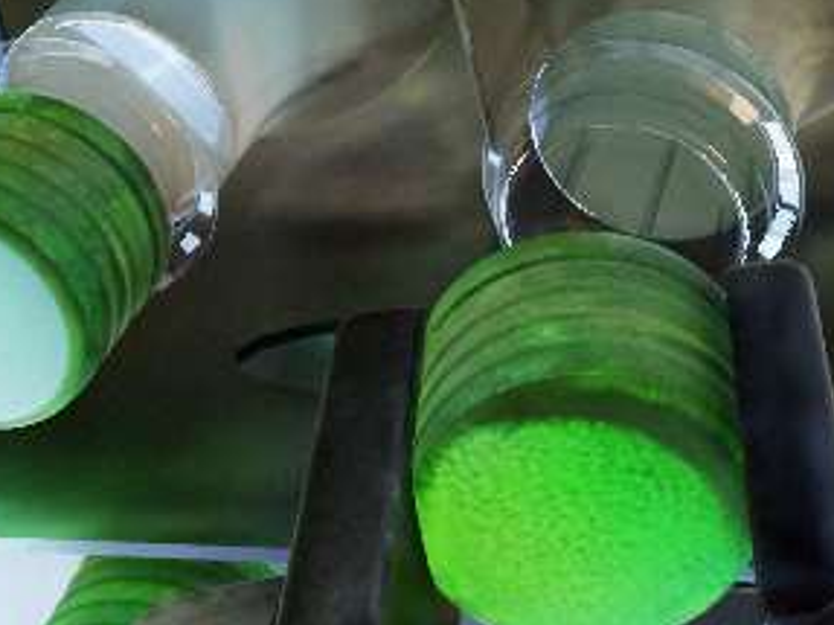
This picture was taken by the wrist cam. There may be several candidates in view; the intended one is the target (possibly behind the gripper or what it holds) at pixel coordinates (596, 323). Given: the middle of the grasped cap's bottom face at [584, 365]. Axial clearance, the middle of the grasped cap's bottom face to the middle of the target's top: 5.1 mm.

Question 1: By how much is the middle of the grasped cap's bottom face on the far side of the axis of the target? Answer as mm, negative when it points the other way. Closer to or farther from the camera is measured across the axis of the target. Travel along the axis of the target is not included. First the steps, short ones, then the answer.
Leading end at [584, 365], target at [596, 323]
Gap along the axis ≈ 5.1 mm
Pushed straight on, it lands at [597, 325]
Its miss has a component of 2.3 px to the far side
Scale that way ≈ 9.81 px/mm
Offset = 2.3 / 9.81 = 0.2 mm
So: 0.2
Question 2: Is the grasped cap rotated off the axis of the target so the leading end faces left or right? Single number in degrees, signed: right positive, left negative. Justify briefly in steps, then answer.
Leading end at [584, 365]
10 mm back along its center line: [584, 451]
If it were straight, that would be at [556, 450]
The difference has a component of 27.1 px right
At about 13.65 px/mm, that's 27.1 / 13.65 = 2.0 mm
Its tail end leans asin(2.0 / 10) = 12° that way, so its leading end points left
So: -12
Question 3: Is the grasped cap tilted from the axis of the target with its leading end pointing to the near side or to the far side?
Far side
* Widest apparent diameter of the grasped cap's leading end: 330 px
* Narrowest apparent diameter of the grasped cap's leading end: 265 px
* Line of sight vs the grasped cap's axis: 38 deg
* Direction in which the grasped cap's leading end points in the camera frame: [-0.02, -0.44, 0.90]
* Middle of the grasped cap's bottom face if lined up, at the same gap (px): [583, 362]
